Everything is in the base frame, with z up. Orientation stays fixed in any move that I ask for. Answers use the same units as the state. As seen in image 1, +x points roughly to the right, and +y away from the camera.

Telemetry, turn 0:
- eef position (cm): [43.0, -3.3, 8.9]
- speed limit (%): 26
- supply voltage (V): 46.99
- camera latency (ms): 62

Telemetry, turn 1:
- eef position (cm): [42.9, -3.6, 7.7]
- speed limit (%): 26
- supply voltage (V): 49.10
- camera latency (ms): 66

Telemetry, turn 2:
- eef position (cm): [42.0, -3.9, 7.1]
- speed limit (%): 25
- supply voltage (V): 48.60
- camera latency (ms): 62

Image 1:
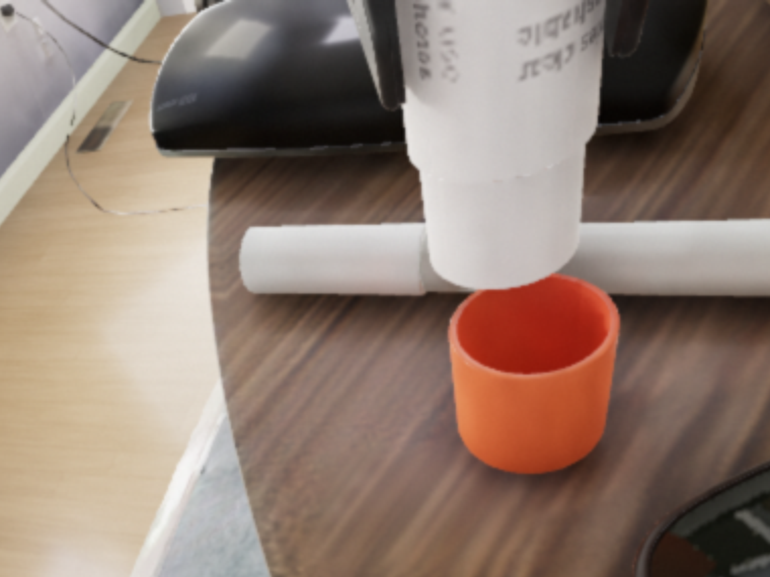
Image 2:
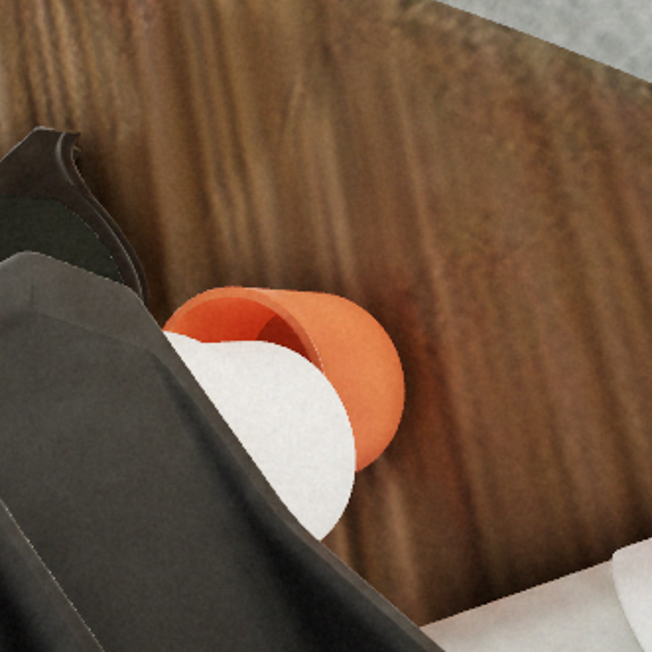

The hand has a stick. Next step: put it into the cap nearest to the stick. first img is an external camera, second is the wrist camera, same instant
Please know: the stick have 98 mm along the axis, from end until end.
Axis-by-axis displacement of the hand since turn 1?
[-0.9, -0.3, -0.6]

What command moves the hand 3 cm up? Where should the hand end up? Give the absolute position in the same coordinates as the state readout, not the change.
[42.0, -3.9, 10.1]

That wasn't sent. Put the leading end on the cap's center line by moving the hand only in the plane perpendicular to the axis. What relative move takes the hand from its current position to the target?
[0.3, -1.0, 0.0]
